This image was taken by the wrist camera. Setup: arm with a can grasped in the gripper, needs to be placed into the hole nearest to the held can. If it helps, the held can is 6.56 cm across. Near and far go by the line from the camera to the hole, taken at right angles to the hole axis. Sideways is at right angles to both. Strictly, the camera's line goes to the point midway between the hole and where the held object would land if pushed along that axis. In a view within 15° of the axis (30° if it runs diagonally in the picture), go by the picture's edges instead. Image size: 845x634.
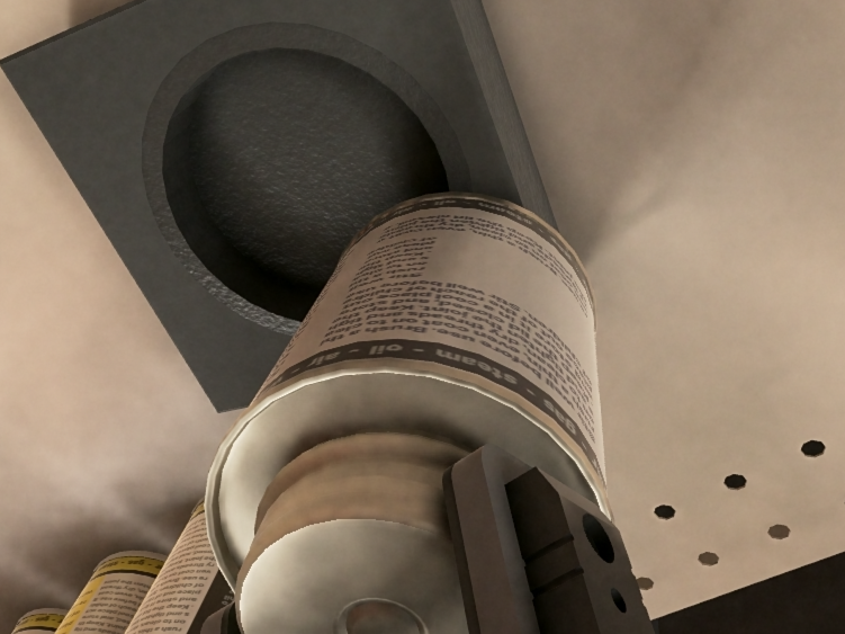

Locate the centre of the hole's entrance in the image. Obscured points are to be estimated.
(303, 199)
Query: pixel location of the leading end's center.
(460, 319)
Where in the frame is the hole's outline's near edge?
(355, 65)
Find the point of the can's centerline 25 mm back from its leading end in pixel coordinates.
(447, 371)
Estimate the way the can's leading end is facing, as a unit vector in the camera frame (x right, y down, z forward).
[0.15, -0.44, 0.89]
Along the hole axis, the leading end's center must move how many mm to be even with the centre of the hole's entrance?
4.7 mm
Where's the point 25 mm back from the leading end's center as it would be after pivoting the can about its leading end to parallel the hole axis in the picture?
(442, 381)
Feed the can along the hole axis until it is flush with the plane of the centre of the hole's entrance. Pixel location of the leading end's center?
(463, 309)
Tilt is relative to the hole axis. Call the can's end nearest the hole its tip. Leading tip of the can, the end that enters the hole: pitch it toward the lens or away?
Toward the lens
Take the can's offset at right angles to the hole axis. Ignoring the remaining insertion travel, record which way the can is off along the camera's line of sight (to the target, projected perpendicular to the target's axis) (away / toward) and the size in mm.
Away, 8.3 mm
